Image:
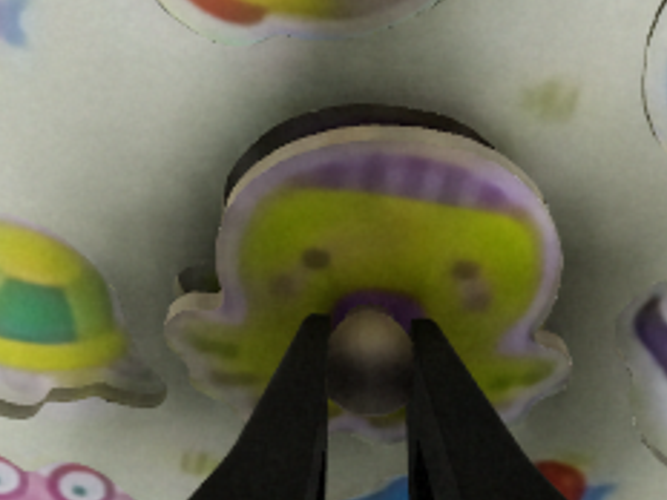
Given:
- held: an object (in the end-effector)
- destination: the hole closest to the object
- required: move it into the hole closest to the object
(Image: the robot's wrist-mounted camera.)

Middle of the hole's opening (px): [365, 277]
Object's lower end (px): [374, 304]
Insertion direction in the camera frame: [0.03, -0.41, 0.91]
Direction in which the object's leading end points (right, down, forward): [0.04, -0.47, 0.88]
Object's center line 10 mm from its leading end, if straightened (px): [377, 354]
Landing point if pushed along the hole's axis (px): [371, 252]
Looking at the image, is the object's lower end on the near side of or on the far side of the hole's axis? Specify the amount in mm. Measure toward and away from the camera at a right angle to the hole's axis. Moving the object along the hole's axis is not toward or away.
4.9 mm to the near side
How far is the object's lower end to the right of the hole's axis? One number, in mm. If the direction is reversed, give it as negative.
1.2
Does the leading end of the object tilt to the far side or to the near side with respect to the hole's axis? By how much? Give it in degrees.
4.1° to the near side
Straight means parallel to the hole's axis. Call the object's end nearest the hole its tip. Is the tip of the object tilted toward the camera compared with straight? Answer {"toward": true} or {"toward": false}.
{"toward": true}
